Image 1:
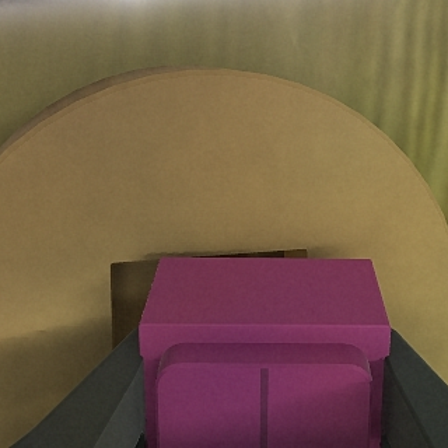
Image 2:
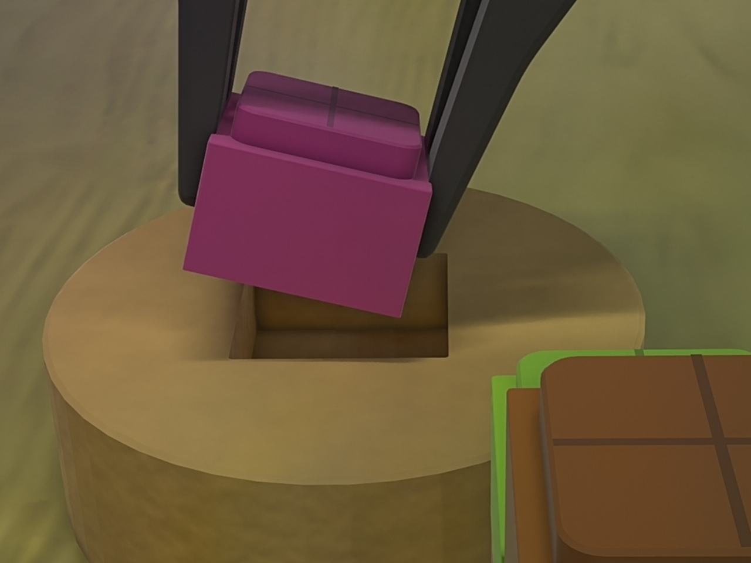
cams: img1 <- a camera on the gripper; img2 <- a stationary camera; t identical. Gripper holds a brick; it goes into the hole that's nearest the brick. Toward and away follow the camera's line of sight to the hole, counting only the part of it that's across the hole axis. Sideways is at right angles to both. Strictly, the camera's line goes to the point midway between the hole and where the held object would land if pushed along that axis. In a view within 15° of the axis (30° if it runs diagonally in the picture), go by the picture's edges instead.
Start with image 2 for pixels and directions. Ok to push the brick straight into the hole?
Not yet. Swing the brick's rear end 15° left and 9° to the near side, pivoting on its leading end. Move the brick 6.7 mm right and 2.5 mm to the far side. Then push it straight in.
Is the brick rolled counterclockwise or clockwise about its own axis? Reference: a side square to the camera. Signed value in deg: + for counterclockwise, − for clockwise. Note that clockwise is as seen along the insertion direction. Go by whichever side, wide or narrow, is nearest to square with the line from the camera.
+1
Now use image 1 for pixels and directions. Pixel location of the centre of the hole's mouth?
(213, 351)
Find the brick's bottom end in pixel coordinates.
(265, 351)
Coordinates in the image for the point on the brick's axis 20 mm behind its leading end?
(264, 435)
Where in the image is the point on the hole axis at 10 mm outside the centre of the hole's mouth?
(225, 375)
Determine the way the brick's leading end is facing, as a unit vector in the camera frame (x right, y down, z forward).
[-0.02, -0.30, 0.95]
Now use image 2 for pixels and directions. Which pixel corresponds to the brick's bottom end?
(297, 258)
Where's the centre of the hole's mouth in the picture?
(343, 303)
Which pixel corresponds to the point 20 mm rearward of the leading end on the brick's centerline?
(326, 133)
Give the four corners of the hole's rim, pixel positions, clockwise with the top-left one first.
(250, 255), (447, 253), (448, 357), (228, 359)
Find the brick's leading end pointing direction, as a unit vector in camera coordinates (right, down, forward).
[-0.23, 0.92, 0.32]
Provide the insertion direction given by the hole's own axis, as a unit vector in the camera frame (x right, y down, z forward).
[0.03, 0.87, 0.49]
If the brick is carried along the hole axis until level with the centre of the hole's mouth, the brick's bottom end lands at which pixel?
(301, 313)
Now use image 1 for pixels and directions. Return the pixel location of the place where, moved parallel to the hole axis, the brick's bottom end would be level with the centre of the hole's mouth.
(251, 329)
